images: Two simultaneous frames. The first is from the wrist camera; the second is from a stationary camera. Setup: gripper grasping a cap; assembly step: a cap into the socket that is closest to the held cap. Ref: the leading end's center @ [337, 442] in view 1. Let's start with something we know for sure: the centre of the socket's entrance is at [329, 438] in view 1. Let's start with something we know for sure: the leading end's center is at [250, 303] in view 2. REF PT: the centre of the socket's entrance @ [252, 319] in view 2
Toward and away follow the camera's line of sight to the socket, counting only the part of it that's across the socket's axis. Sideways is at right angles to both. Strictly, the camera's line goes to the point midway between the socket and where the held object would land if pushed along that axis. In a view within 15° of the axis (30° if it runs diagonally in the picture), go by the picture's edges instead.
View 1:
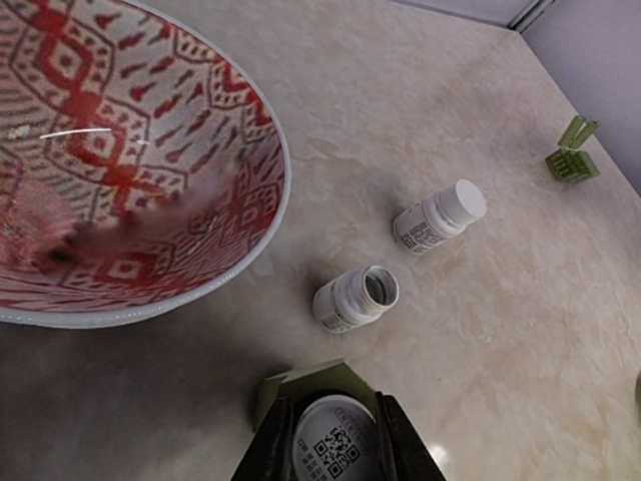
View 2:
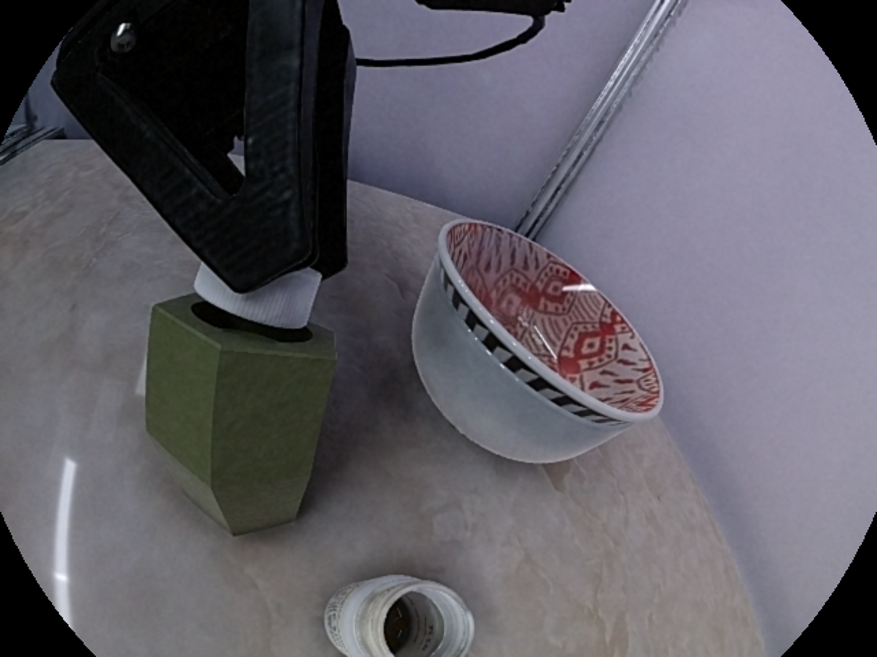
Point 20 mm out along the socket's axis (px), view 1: [329, 461]
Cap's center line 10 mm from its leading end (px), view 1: [337, 449]
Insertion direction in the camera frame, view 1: [0.03, 0.28, 0.96]
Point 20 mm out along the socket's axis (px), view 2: [276, 230]
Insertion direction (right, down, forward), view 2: [-0.31, 0.95, 0.10]
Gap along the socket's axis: 0.0036 m
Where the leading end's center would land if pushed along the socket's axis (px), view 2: [246, 320]
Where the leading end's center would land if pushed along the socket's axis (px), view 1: [337, 439]

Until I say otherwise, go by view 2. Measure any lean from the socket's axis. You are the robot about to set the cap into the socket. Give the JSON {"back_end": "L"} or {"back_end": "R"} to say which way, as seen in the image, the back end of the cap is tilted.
{"back_end": "R"}

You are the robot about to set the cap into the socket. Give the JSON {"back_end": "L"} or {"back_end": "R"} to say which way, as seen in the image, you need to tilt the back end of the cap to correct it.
{"back_end": "L"}

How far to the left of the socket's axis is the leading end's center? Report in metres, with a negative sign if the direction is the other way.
+0.0013

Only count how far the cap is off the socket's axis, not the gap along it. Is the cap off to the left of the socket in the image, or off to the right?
It's off to the left.

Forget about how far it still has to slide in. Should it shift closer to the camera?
No

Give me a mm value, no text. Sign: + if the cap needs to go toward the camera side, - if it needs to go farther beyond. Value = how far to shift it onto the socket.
-1.9

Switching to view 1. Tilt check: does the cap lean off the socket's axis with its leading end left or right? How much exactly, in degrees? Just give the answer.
Right, 1°
